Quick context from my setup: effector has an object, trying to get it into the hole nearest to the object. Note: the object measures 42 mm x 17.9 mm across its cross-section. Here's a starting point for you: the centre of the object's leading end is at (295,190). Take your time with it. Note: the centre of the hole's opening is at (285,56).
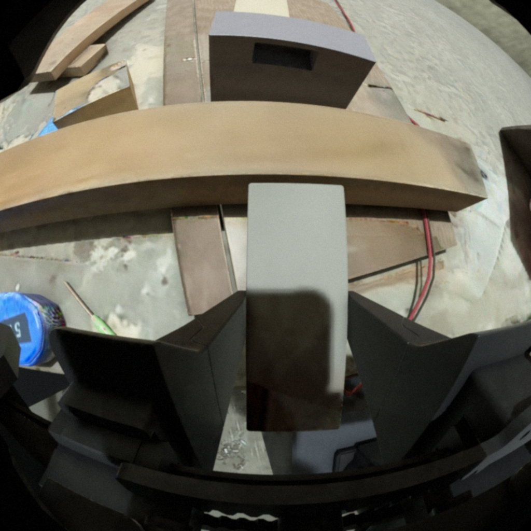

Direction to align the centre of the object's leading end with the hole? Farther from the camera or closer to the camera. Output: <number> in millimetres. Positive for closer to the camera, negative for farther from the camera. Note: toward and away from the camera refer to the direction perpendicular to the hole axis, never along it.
-0.5

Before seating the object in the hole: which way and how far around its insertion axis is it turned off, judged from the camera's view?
counterclockwise 10°

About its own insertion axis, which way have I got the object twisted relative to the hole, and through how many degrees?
Counterclockwise, through 10 degrees.

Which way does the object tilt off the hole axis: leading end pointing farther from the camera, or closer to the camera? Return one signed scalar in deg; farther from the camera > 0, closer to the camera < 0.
-2

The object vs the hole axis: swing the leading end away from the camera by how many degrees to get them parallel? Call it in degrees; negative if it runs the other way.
2
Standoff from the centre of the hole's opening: 105.8 mm

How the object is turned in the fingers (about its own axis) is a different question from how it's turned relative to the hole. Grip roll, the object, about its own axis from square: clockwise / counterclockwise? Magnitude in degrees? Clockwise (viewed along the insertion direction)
0°
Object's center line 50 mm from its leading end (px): (296,299)

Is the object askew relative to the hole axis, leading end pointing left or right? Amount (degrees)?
Right, 1°
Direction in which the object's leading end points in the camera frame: [0.01, -1.00, 0.09]

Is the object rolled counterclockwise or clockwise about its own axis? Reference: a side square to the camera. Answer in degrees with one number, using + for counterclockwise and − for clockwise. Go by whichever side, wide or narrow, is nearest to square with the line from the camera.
-5
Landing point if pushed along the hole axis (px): (285,55)
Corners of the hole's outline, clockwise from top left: (254,42), (319,51), (311,70), (251,63)
